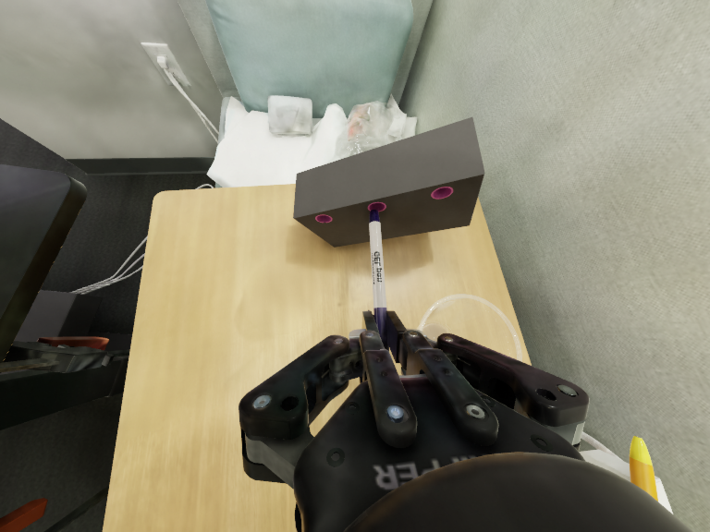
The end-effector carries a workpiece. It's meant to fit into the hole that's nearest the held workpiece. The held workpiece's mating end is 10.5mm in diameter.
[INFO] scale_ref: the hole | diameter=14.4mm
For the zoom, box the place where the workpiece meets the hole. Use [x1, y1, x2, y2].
[320, 150, 420, 250]
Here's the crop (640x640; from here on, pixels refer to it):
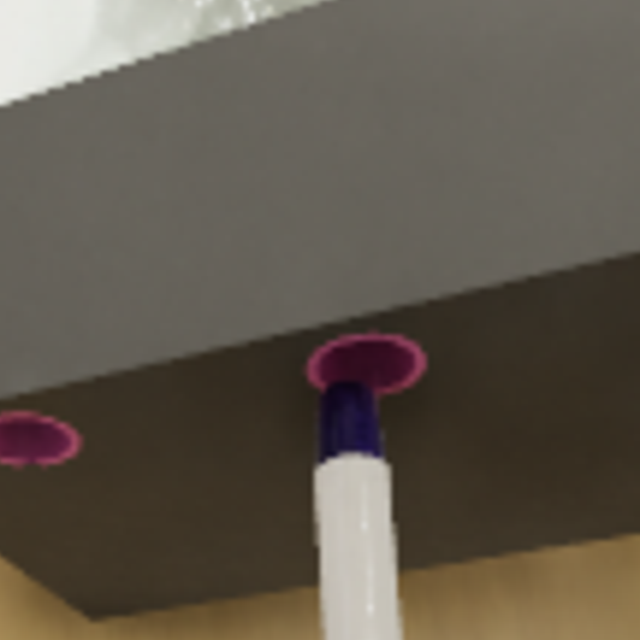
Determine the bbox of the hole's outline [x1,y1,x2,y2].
[315, 339, 416, 392]
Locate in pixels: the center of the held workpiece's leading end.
(345, 386)
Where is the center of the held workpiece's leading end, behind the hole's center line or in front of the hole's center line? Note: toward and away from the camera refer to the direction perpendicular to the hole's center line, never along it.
Behind
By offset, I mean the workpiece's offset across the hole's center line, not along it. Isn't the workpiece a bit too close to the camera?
No
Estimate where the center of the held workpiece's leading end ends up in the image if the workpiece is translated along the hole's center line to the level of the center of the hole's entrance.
(345, 383)
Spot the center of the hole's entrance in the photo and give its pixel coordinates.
(365, 367)
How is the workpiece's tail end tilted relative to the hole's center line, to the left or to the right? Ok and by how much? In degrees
Right, 1°
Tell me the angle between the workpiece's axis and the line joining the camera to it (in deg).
58°
